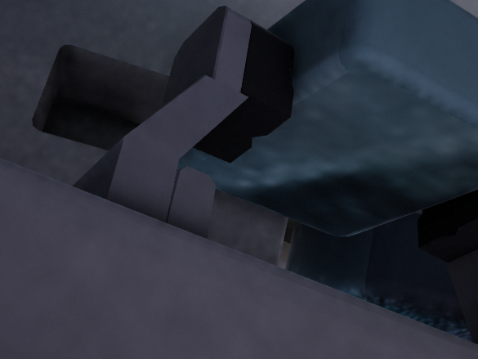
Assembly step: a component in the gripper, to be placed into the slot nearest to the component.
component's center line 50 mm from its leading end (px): x=417, y=84
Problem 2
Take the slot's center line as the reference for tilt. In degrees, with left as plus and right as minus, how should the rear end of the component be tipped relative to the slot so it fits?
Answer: +15.7°
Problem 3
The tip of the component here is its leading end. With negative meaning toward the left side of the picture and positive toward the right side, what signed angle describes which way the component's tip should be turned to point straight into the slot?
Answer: +15.7°
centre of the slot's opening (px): x=146, y=114
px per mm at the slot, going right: 4.3
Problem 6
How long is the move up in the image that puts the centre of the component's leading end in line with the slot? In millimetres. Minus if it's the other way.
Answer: 16.0
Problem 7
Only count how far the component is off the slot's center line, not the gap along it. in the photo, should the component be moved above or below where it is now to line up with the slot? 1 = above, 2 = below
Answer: 1
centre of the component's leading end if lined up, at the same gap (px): x=160, y=83
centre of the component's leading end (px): x=267, y=166
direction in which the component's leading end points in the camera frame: [-0.63, 0.36, 0.69]
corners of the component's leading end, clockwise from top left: x=192, y=88, x=348, y=161, x=338, y=240, x=168, y=173
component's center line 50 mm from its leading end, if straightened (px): x=351, y=81
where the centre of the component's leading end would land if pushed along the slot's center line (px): x=244, y=189
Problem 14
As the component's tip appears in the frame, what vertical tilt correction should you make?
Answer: Tip tilted up
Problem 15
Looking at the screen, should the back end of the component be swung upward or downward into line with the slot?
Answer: downward
